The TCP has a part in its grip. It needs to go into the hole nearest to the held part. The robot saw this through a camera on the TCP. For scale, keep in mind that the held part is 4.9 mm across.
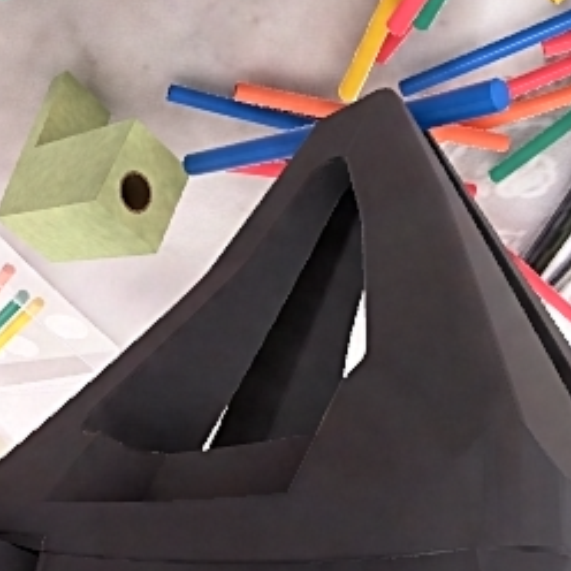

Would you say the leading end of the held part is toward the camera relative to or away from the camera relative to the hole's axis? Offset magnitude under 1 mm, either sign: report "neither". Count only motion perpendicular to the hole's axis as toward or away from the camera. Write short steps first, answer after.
Leading end at (191, 165), hole at (135, 192)
Gap along the axis ≈ 3.3 mm
Pushed straight in, it lands at (180, 167)
Its miss has a component of 48.5 px away from the camera
Scale that way ≈ 3.52 px/mm
Offset = 48.5 / 3.52 = 13.8 mm
=> away
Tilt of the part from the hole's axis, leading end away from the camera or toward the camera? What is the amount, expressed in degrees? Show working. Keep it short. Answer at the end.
If it were straight, the part would be seen about 46° from end-on
It's seen about 35° from end-on
Its tail end leans 46 - 35 = 11° toward the camera, so its leading end points away from the camera
=> away, 11°
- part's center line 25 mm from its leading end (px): (267, 148)
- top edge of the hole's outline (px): (131, 173)
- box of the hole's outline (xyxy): [121, 173, 149, 210]
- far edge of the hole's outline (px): (149, 189)
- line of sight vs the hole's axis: 42°
